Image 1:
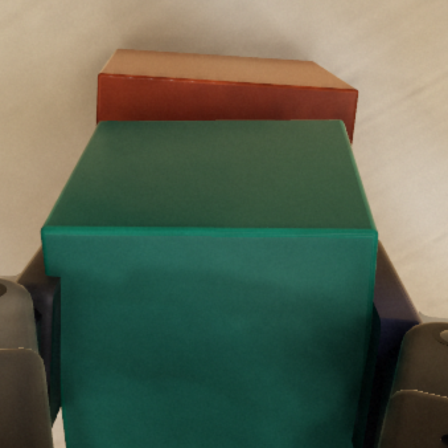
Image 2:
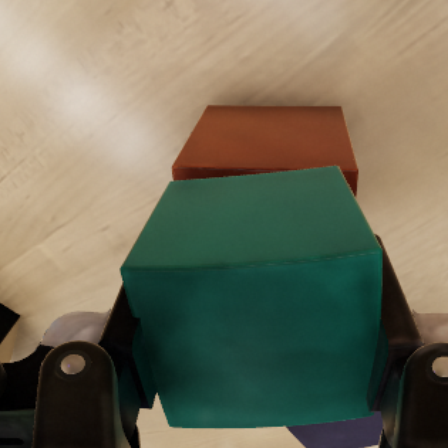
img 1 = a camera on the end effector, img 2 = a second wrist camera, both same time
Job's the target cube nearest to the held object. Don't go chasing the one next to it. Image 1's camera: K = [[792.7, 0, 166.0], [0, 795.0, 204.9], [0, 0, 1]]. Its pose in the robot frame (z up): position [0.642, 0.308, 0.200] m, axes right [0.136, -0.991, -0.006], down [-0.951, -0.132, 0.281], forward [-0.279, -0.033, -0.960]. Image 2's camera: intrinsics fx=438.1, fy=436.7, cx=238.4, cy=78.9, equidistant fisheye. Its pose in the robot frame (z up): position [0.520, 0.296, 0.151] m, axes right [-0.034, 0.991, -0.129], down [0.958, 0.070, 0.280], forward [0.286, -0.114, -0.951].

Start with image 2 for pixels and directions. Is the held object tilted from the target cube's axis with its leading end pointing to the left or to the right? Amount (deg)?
left, 3 degrees

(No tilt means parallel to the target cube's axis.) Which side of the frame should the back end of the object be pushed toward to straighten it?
Left

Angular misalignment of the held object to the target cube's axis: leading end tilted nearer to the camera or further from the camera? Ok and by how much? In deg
further, 9 degrees

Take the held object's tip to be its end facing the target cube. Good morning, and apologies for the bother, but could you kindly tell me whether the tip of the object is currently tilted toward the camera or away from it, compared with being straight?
Away

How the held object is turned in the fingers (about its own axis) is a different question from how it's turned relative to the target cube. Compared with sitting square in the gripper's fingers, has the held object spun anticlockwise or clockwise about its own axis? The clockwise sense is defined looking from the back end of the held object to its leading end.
anticlockwise

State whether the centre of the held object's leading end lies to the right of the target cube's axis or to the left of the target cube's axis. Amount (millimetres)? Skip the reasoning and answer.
left, 0.6 mm

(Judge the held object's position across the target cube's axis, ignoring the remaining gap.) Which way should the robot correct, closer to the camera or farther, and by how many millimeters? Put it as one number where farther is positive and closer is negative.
+2.6 mm

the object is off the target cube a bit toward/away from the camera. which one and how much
toward, 2.6 mm

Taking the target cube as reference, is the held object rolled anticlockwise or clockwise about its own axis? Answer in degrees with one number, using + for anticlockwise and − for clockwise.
5

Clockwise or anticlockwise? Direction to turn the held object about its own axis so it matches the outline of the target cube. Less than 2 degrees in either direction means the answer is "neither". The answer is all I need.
clockwise
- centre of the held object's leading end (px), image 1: (220, 229)
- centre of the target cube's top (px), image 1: (218, 208)
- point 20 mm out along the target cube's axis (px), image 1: (225, 241)
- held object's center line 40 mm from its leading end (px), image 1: (212, 352)
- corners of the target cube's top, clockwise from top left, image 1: (96, 72), (361, 88), (329, 333), (87, 318)
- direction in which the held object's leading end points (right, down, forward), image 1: [0.09, -0.42, 0.90]
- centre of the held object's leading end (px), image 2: (261, 248)
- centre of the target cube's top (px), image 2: (264, 244)
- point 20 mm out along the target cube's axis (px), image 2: (258, 292)
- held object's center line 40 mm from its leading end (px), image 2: (259, 345)
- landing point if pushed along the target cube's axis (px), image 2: (263, 237)
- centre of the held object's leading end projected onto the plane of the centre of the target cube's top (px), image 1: (219, 221)

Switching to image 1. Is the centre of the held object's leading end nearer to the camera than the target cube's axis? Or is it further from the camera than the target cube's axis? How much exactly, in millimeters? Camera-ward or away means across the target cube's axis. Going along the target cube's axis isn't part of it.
further, 2.7 mm

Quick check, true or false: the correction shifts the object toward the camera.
True

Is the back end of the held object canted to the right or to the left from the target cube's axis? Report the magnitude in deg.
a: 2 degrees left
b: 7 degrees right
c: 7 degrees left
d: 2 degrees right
c

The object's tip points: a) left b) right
b

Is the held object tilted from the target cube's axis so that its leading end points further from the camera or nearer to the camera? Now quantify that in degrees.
nearer, 7 degrees

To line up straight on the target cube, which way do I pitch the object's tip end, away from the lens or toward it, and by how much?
Away from the lens, 7°
